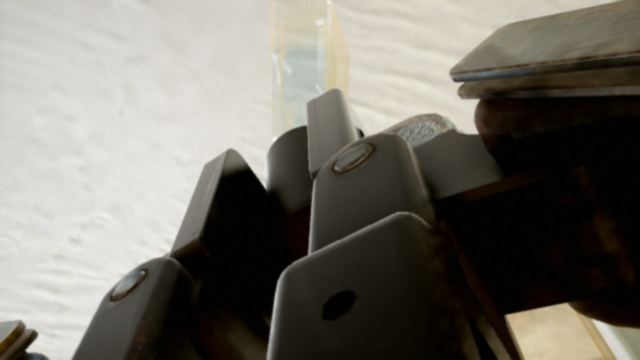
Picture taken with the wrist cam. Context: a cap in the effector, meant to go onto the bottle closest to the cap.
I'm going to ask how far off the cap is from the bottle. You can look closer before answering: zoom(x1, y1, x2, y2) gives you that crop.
zoom(200, 60, 380, 240)
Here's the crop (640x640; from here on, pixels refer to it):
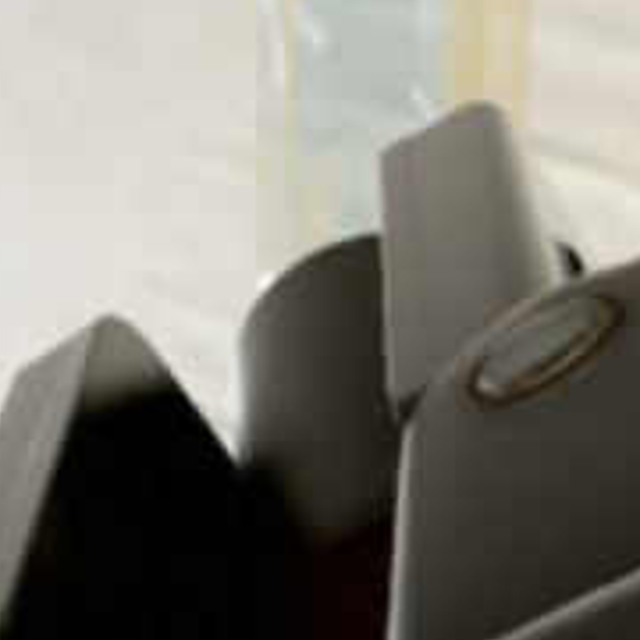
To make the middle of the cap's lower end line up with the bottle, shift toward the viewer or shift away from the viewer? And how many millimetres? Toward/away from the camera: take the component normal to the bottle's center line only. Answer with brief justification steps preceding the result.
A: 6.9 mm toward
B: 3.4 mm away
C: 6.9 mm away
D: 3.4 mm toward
Leading end at (392, 376), bottle at (404, 270)
Gap along the axis ≈ 19.5 mm
Pushed straight on, it lands at (374, 229)
Its miss has a component of 44.3 px toward the viewer
Scale that way ≈ 13.14 px/mm
Offset = 44.3 / 13.14 = 3.4 mm
Answer: B
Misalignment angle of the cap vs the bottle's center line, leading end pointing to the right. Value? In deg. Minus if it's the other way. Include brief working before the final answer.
Leading end at (392, 376)
10 mm back along its center line: (410, 467)
If it were straight, that would be at (404, 468)
The difference has a component of 6.3 px to the right
At about 18.08 px/mm, that's 6.3 / 18.08 = 0.3 mm
Its tail end leans asin(0.3 / 10) = 2° that way, so its leading end points to the left
Answer: -2
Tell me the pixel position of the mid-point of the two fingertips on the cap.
(351, 381)
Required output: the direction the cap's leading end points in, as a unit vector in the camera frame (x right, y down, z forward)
[-0.11, -0.53, 0.84]
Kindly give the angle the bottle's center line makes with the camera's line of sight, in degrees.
28
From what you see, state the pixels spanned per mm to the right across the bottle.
14.6
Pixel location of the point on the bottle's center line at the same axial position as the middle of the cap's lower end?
(427, 420)
